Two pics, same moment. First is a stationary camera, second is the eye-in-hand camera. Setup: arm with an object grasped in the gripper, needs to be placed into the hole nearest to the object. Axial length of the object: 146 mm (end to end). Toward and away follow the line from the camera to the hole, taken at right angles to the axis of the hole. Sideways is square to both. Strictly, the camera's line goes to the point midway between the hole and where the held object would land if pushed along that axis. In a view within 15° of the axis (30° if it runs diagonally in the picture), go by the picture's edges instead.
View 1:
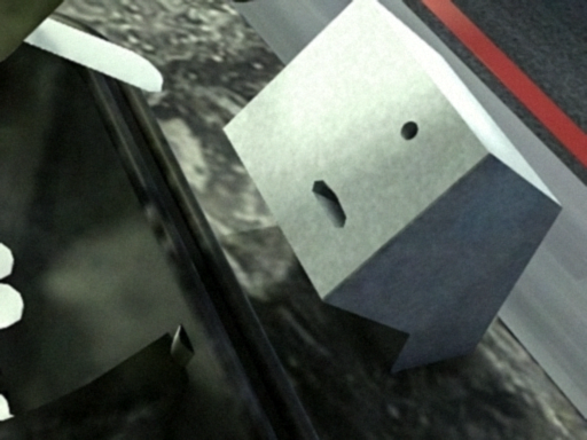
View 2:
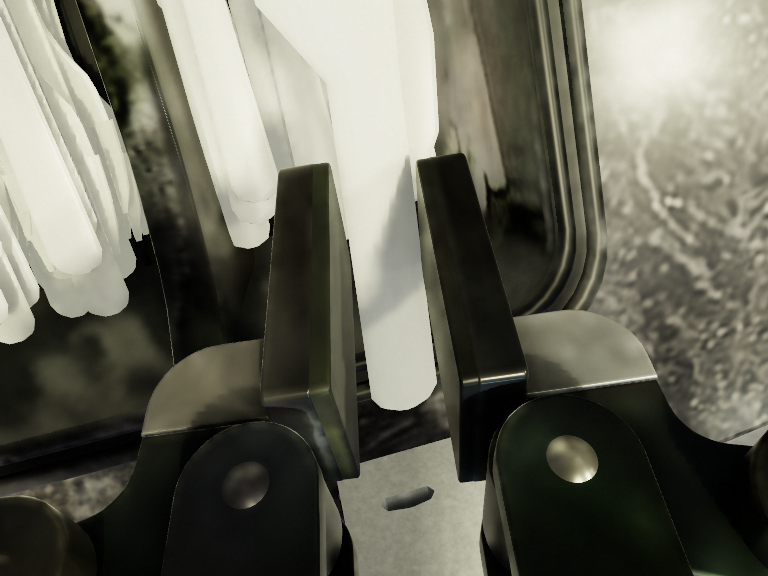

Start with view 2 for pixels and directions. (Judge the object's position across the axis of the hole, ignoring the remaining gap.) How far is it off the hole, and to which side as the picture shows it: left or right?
4.7 mm to the right

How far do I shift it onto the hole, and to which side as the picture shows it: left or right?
4.7 mm to the left

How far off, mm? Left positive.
-4.7 mm

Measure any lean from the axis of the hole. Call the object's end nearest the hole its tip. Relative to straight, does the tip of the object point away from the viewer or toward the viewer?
toward

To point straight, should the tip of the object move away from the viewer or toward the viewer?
away

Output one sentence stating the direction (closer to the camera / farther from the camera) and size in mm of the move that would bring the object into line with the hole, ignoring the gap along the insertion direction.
Move it 5.0 mm farther from the camera.

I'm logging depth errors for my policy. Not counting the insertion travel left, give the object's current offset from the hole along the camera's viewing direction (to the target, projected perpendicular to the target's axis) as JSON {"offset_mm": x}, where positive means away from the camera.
{"offset_mm": -5.0}
